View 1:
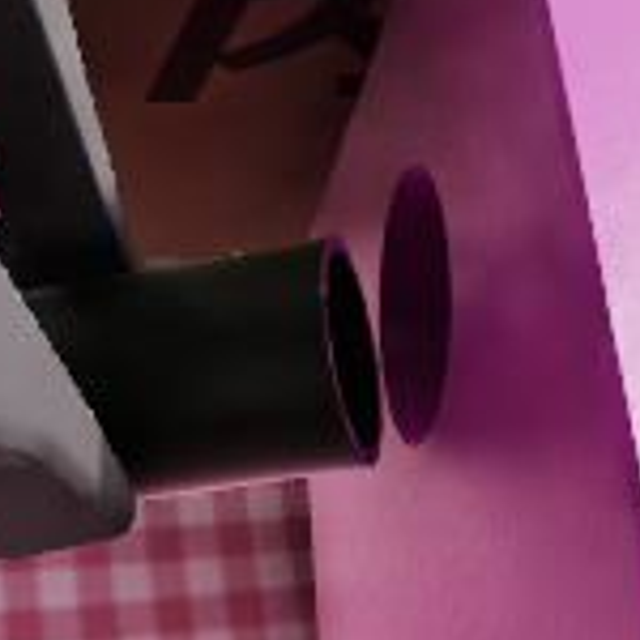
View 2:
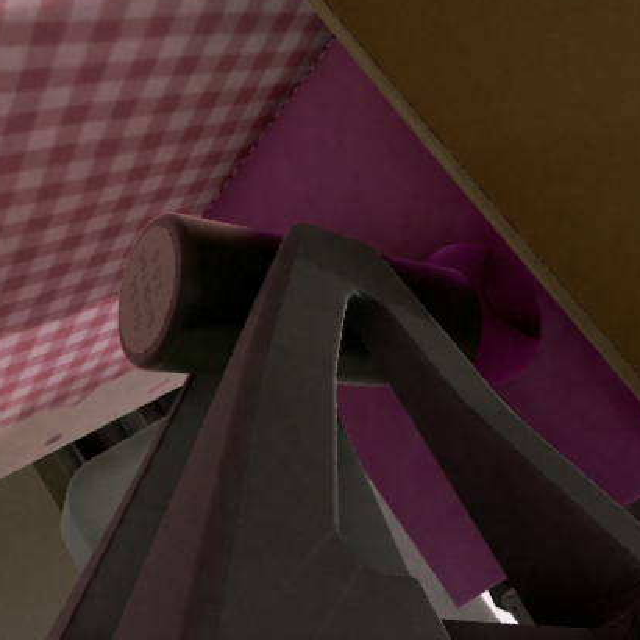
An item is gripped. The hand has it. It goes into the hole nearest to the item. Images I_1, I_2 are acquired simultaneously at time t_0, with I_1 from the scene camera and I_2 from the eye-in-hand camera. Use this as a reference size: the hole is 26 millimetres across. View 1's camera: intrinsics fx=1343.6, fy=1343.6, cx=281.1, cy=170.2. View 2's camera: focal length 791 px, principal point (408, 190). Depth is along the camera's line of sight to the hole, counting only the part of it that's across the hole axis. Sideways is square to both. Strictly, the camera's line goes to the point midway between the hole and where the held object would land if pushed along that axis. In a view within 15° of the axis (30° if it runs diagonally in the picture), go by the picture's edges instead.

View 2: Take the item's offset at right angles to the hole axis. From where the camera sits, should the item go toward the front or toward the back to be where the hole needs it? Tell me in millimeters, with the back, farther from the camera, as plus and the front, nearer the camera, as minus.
-4.1 mm
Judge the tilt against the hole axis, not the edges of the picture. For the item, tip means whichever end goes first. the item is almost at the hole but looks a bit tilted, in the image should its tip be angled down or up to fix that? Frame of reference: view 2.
its tip should be angled up.
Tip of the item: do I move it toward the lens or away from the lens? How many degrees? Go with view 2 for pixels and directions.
Away from the lens, 5°
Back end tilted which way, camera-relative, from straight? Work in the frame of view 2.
Away from the camera.
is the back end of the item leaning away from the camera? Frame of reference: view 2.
yes
